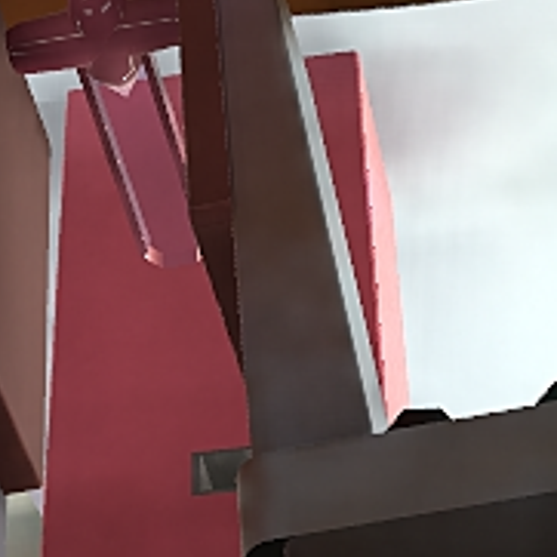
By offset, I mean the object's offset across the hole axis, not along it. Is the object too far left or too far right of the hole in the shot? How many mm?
Right, 0.7 mm
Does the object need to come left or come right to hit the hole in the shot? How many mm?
Left, 0.7 mm
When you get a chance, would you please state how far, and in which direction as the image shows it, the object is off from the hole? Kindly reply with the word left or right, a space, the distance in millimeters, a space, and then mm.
right 0.7 mm
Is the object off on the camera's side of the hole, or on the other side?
the camera's side
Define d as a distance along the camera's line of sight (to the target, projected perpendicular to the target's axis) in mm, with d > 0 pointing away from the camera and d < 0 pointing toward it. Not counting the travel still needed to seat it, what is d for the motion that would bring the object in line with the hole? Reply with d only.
1.8
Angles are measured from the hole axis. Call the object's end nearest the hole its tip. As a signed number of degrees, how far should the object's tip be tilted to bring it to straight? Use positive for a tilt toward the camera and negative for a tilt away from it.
-9°
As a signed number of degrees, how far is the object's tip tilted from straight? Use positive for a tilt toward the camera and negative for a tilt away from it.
+9°
